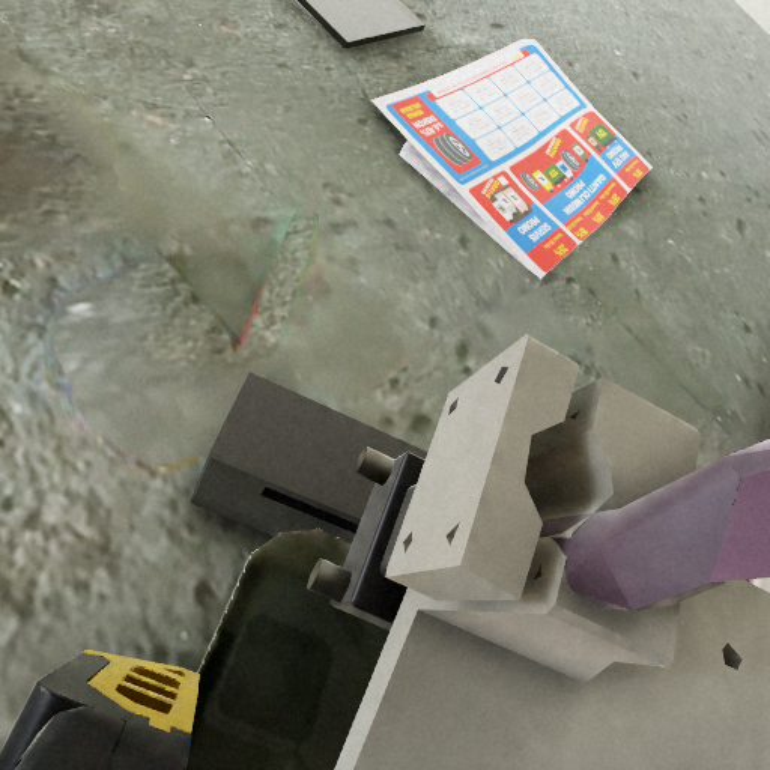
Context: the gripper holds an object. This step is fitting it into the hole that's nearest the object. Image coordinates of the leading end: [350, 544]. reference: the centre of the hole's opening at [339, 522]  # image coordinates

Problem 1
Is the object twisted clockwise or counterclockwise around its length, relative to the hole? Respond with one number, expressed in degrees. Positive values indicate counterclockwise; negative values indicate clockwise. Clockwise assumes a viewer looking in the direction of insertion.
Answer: 0

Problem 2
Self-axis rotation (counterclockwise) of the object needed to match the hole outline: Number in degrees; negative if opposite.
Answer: 0

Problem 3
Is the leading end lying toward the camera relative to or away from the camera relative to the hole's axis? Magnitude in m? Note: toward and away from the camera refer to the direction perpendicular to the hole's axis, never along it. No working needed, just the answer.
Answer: Away, 0.0002 m

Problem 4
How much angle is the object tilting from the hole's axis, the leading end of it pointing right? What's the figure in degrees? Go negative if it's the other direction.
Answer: 1

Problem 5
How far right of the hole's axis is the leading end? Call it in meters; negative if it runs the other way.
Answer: 0.0054

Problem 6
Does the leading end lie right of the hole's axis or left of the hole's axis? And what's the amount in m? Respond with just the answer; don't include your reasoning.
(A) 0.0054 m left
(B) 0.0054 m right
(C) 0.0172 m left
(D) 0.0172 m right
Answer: B
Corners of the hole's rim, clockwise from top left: [265, 486], [417, 549], [407, 554], [260, 494]
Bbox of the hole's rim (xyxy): [260, 486, 417, 554]
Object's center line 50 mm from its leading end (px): [295, 717]
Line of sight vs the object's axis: 71 degrees
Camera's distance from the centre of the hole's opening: 19.4 cm
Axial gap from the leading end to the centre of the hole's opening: 0.0062 m
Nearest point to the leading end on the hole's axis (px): [334, 539]
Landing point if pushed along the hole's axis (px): [355, 527]
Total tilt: 2 degrees
